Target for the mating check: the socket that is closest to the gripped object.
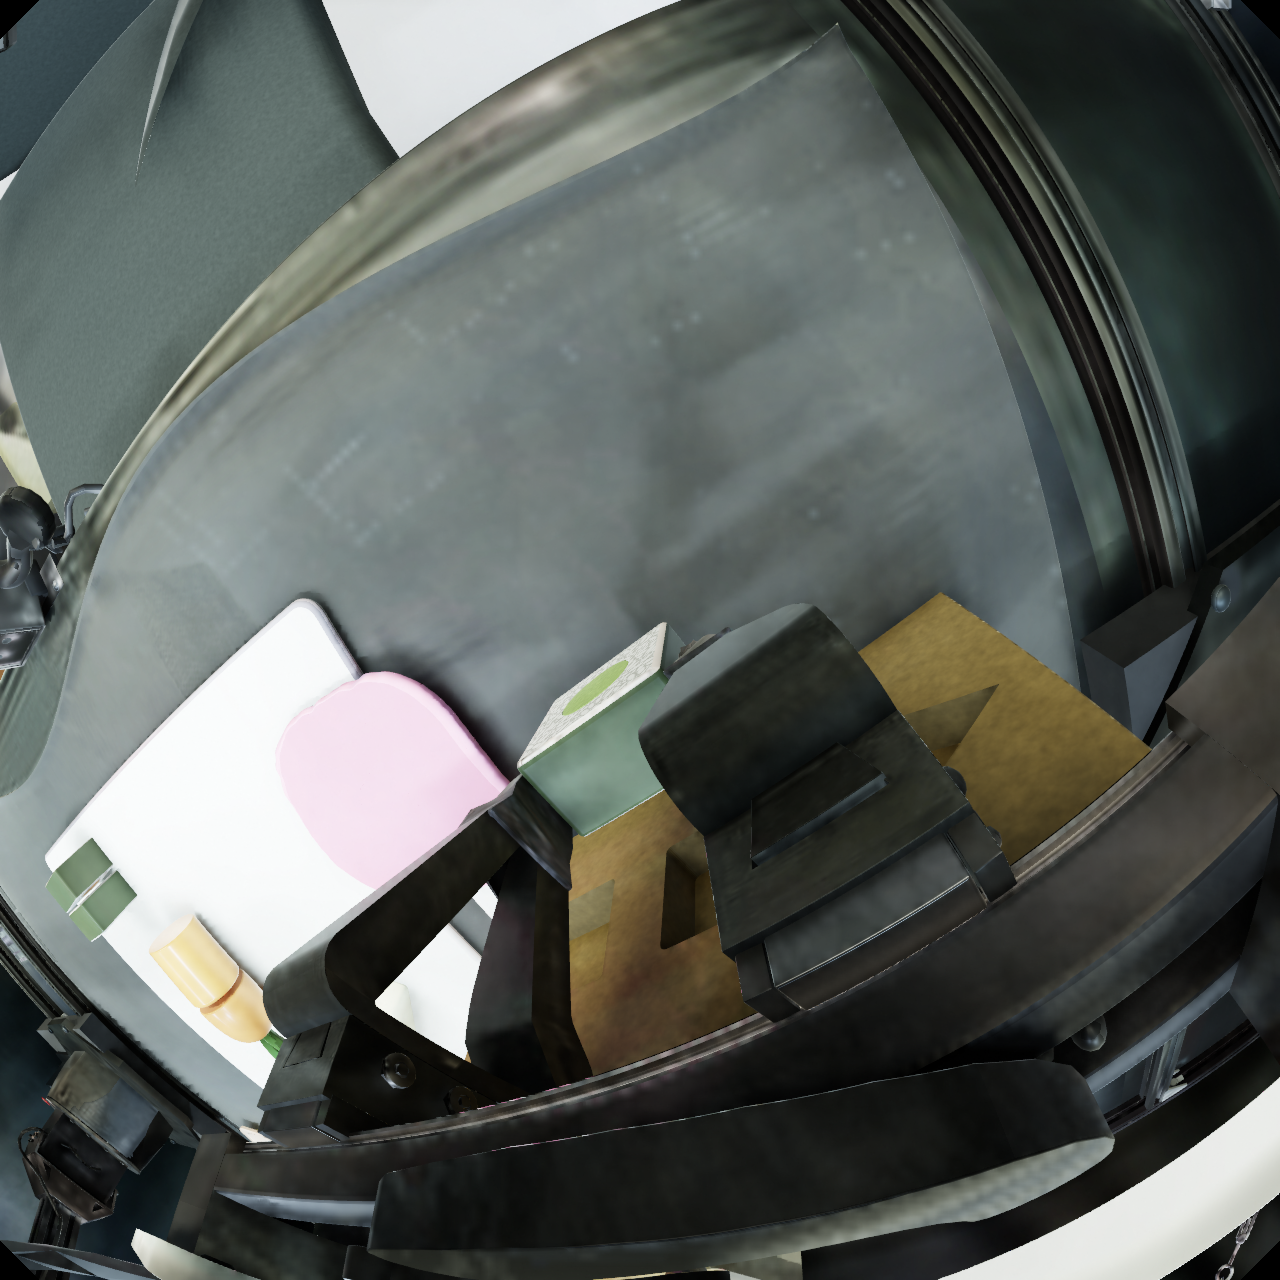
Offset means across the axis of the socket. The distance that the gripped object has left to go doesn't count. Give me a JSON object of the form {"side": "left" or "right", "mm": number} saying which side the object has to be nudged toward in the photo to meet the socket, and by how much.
{"side": "left", "mm": 4}
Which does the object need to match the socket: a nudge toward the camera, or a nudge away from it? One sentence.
It needs a nudge toward the camera.
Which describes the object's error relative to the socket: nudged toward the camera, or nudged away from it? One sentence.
It's nudged away from the camera.
